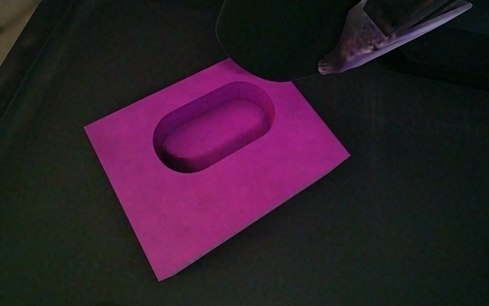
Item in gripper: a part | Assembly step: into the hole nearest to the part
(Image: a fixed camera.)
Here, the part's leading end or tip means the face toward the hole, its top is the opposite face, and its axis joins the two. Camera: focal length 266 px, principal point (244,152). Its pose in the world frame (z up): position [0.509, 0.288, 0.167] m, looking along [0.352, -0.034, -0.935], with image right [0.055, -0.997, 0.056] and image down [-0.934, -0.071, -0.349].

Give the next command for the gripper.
Swing the part's top 18.6° left and 15.4° towards the camera, pivoting on its leading end. Move the part 29 mm left and 19 mm towards the camera. Then slide it straight in.
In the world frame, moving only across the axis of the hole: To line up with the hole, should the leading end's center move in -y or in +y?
+y
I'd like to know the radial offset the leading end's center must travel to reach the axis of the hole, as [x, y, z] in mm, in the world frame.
[-17.3, 30.2, 0.0]
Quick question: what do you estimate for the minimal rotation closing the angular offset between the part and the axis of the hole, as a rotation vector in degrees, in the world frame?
[-19, -14, 0]
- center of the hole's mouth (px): (216,123)
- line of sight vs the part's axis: 63.4°
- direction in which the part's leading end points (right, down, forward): [-0.39, 0.52, 0.76]
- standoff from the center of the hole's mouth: 43 mm
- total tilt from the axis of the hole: 24.0°
